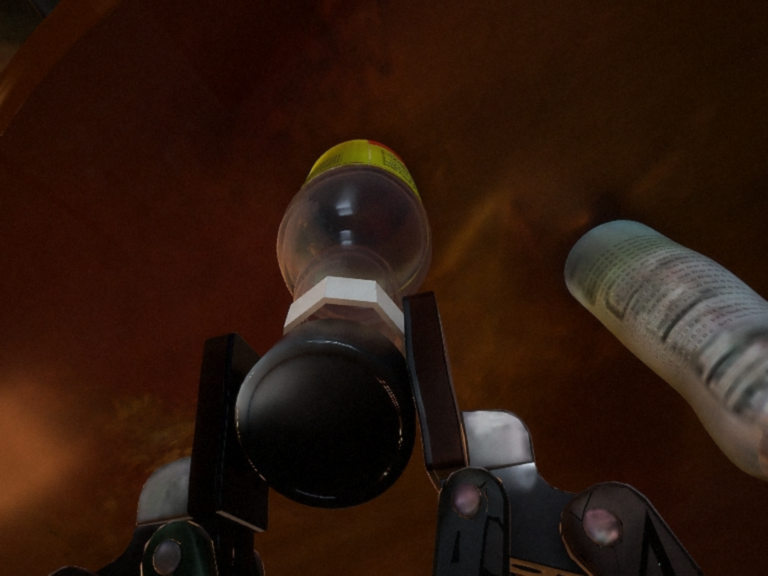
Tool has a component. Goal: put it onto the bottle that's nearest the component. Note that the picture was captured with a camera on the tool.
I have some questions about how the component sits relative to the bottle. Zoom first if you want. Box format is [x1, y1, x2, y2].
[230, 240, 490, 500]
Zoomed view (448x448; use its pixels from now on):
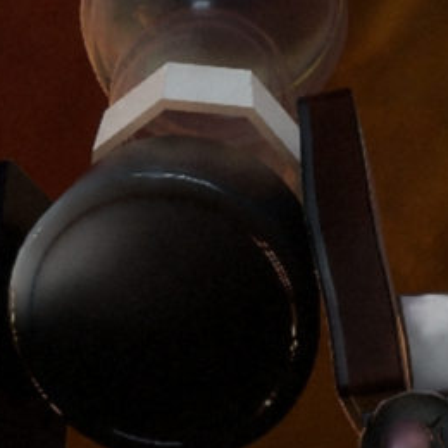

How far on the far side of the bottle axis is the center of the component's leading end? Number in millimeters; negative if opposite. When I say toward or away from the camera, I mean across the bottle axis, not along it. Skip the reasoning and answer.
6.7
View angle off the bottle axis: 27.6°
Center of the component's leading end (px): (184, 264)
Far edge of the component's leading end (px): (171, 388)

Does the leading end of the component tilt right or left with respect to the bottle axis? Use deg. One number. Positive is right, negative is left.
6.7

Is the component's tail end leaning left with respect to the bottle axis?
Yes
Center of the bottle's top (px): (195, 201)
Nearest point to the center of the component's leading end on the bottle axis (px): (194, 218)
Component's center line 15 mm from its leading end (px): (164, 314)
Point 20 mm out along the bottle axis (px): (188, 284)
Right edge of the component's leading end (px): (320, 280)
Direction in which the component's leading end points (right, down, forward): [0.07, -0.20, 0.98]

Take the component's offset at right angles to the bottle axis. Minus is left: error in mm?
-0.8 mm

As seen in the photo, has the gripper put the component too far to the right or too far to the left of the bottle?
It has put it too far to the left.
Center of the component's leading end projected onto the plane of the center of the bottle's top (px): (186, 245)

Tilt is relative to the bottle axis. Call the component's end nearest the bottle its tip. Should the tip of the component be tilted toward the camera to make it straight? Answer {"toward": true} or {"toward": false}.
{"toward": true}

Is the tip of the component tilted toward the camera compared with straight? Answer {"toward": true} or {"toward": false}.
{"toward": false}
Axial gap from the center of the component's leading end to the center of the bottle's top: 4.7 mm
